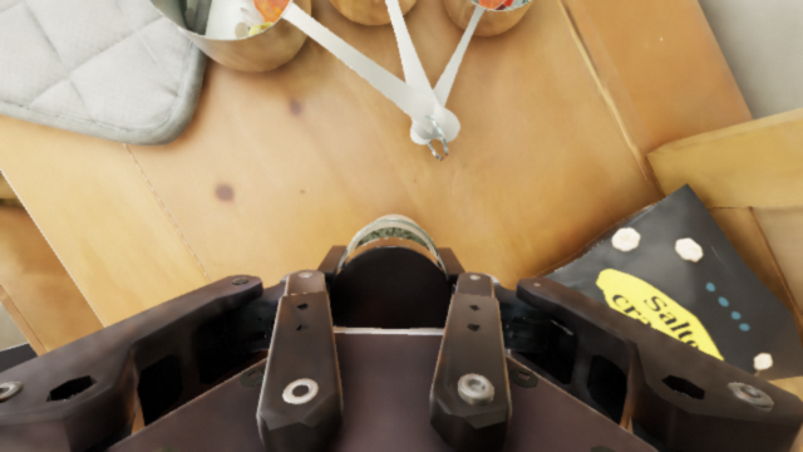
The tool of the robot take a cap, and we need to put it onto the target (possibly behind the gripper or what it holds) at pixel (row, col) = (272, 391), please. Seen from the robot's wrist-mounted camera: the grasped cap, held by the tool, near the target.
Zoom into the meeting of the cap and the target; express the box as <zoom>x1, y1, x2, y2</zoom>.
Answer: <zoom>290, 210, 490, 410</zoom>
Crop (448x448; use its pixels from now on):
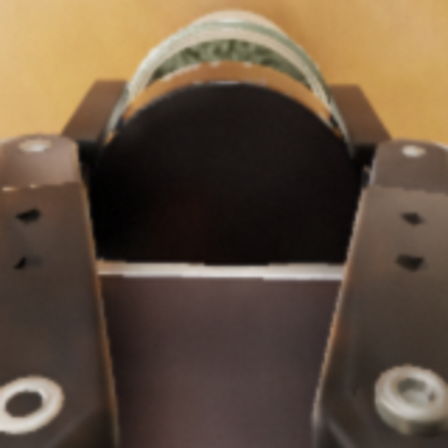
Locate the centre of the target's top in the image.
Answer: [227, 139]
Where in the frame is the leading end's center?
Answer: [227, 180]
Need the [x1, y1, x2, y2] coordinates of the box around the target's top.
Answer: [120, 33, 333, 243]
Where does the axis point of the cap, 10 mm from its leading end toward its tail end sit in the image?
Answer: [225, 207]
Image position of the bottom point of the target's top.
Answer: [227, 244]
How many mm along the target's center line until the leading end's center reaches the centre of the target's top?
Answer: Unclear from nearly end-on: about 2 to 16 mm. A look from the side would help.
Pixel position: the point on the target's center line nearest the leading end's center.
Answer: [226, 145]
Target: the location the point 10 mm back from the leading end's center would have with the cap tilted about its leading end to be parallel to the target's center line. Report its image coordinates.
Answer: [226, 197]
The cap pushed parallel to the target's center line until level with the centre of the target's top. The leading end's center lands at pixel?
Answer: [227, 172]
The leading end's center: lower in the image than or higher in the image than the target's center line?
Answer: Lower
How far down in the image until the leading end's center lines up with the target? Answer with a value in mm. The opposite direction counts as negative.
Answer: -6
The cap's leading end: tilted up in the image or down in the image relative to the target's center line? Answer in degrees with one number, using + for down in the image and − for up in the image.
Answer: -9.2
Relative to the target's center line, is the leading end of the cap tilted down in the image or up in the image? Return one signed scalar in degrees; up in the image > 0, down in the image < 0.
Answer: 9.2
